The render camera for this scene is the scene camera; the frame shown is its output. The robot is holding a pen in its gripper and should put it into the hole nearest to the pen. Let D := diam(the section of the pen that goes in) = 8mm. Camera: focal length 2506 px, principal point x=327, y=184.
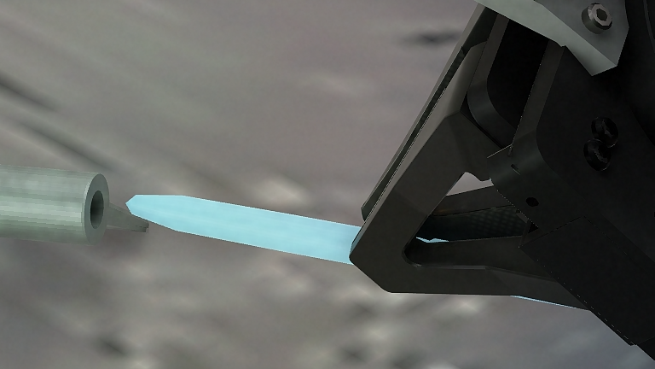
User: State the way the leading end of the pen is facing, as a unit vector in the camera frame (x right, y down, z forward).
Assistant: [-0.95, -0.17, 0.24]

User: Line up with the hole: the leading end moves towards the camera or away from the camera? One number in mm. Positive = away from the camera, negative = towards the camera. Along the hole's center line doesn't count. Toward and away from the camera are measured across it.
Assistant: -4

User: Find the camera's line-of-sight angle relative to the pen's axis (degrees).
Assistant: 71°

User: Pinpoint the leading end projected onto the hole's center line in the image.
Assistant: x=119, y=211

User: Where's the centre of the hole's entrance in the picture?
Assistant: x=96, y=209

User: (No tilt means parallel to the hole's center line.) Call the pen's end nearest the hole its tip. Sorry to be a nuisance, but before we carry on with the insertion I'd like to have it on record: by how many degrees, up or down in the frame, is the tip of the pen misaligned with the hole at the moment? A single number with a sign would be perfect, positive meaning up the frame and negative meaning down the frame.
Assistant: +5°

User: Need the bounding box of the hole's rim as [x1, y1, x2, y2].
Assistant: [90, 190, 103, 228]

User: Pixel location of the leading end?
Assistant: x=125, y=203

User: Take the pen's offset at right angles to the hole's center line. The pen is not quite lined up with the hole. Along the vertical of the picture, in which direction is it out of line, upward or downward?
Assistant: Upward

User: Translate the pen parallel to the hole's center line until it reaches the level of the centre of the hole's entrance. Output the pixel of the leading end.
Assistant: x=103, y=201

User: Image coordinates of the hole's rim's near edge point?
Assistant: x=90, y=209

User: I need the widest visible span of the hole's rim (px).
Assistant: 39 px

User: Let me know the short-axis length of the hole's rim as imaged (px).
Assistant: 13 px
